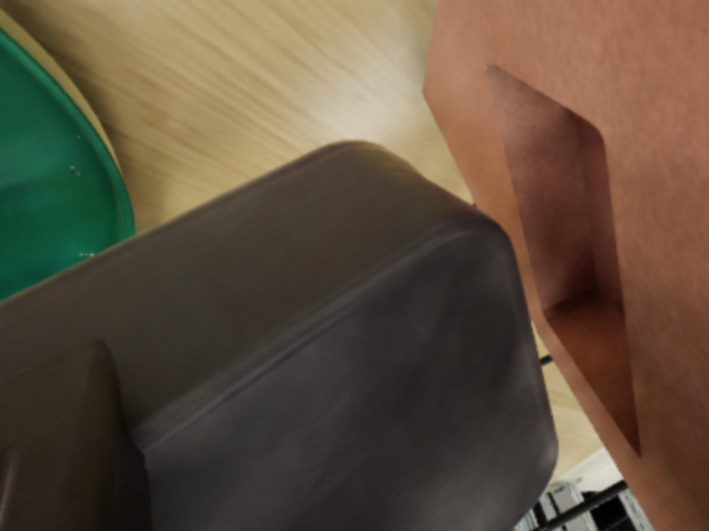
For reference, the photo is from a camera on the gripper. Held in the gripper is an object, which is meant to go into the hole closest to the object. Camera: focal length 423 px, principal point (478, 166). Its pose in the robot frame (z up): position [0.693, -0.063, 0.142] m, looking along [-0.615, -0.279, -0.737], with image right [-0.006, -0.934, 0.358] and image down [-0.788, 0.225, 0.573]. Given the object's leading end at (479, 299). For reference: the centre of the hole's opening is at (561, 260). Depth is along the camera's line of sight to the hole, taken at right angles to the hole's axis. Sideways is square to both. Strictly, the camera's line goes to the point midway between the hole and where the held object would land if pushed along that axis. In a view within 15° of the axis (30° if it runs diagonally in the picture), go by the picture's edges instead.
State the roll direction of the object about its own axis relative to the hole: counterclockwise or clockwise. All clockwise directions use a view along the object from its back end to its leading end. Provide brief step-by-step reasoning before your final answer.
Across its leading end, its midline runs from (428, 256) to (551, 360)
Matched to the hole, that would run from (429, 258) to (551, 358)
So it's rolled about 2° clockwise
Final answer: Clockwise

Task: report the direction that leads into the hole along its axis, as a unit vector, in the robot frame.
[0.16, -0.99, 0.00]

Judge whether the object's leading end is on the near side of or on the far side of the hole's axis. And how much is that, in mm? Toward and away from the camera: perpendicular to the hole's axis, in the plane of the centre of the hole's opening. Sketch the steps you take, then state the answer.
Leading end at (479, 299), hole at (561, 260)
Gap along the axis ≈ 13.8 mm
Pushed straight in, it lands at (562, 263)
Its miss has a component of 0.3 px to the near side
Scale that way ≈ 1.77 px/mm
Offset = 0.3 / 1.77 = 0.2 mm
Final answer: 0.2 mm to the near side

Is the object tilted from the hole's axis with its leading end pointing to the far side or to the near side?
Far side

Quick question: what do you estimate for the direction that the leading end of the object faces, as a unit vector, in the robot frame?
[0.06, -0.95, -0.32]

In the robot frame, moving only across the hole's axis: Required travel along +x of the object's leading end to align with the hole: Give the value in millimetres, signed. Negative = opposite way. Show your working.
Move toward the bottom of the picture ≈ -0.5 mm, along [-0.53, -0.08, 0.84]
Move to the far side ≈ 0.2 mm, along [-0.83, -0.13, -0.54]
x: -0.5 × -0.53 + 0.2 × -0.83 = 0.1 mm
Final answer: 0.1

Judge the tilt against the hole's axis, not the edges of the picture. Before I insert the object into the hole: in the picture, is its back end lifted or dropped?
Dropped

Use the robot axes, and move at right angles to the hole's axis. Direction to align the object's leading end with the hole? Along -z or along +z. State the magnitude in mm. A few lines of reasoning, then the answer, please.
Move toward the bottom of the picture ≈ -0.5 mm, along [-0.53, -0.08, 0.84]
Move to the far side ≈ 0.2 mm, along [-0.83, -0.13, -0.54]
z: -0.5 × 0.84 + 0.2 × -0.54 = -0.5 mm
Final answer: 0.5 mm -z

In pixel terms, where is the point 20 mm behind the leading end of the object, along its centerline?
(356, 392)

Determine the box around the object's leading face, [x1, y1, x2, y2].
[395, 151, 564, 437]

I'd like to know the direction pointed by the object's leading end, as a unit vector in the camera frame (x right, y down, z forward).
[0.77, -0.44, 0.46]

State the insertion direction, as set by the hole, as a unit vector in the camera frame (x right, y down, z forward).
[0.92, -0.35, 0.18]

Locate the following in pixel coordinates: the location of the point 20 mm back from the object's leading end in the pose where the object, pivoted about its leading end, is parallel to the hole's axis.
(347, 357)

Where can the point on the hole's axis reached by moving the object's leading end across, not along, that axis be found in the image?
(478, 296)
